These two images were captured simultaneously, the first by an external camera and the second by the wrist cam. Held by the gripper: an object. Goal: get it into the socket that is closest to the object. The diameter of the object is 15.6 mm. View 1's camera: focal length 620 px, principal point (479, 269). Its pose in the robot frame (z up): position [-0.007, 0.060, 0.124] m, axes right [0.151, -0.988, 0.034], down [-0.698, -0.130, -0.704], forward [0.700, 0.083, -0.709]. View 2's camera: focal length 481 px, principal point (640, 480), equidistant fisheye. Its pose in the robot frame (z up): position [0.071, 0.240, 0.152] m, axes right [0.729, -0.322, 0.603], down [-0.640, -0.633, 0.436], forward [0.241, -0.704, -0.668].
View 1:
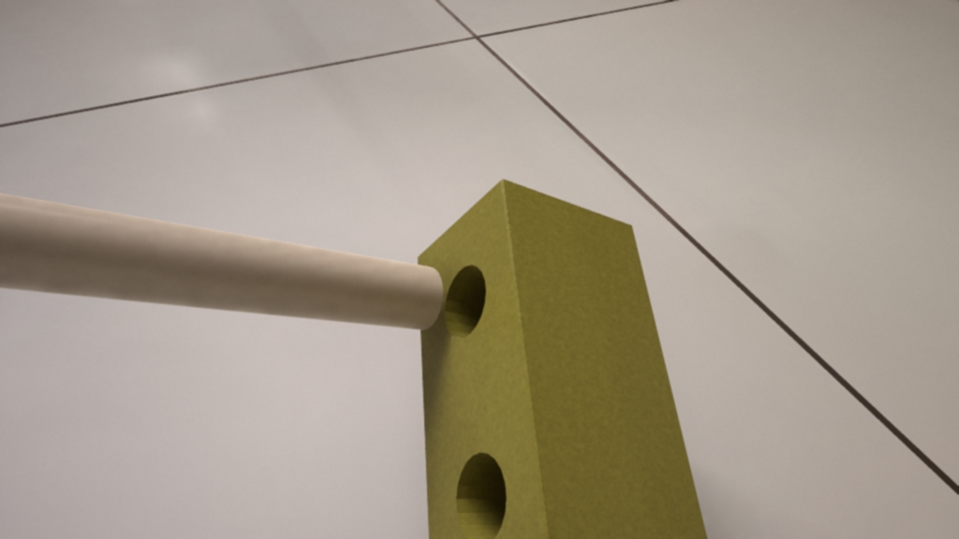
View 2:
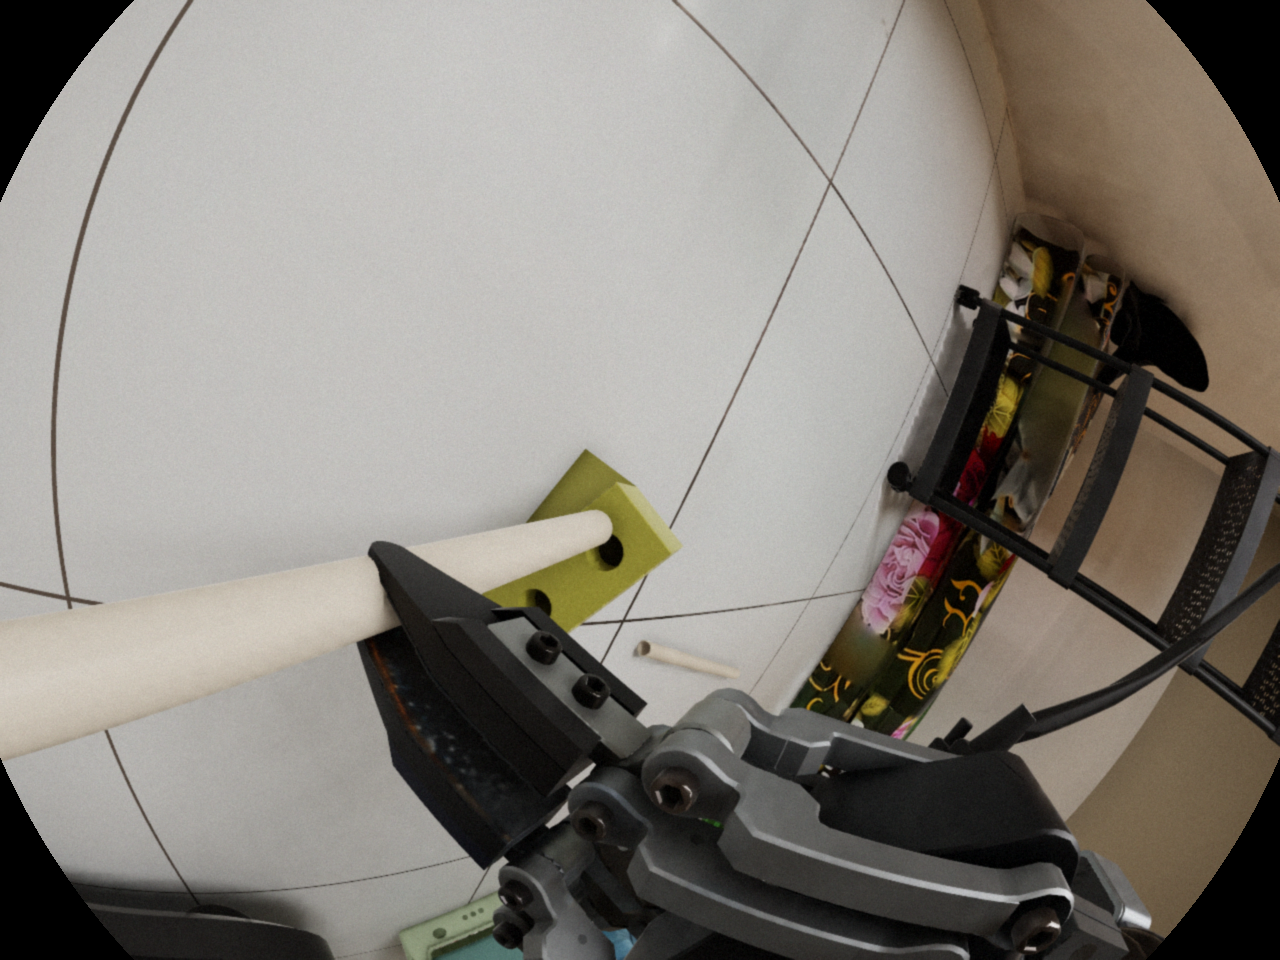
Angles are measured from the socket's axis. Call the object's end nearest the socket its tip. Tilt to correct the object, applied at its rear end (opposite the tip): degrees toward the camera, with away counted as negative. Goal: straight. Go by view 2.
4°
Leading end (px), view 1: (425, 298)
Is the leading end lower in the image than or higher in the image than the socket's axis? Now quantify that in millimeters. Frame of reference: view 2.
11.3 mm higher
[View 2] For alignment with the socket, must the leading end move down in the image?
Yes
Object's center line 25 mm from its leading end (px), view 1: (330, 285)
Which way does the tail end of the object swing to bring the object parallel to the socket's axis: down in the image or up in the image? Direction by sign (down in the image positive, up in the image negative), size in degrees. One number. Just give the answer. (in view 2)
-4
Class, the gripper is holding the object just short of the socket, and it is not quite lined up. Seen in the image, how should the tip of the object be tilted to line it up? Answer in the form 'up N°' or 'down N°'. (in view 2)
down 4°
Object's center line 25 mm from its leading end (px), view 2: (573, 534)
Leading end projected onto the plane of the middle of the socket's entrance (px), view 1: (440, 301)
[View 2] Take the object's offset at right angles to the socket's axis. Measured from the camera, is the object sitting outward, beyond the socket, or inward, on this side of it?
Outward
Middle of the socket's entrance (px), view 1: (464, 301)
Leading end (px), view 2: (595, 527)
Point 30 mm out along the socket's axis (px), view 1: (345, 275)
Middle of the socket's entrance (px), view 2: (604, 551)
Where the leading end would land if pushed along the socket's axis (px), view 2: (598, 527)
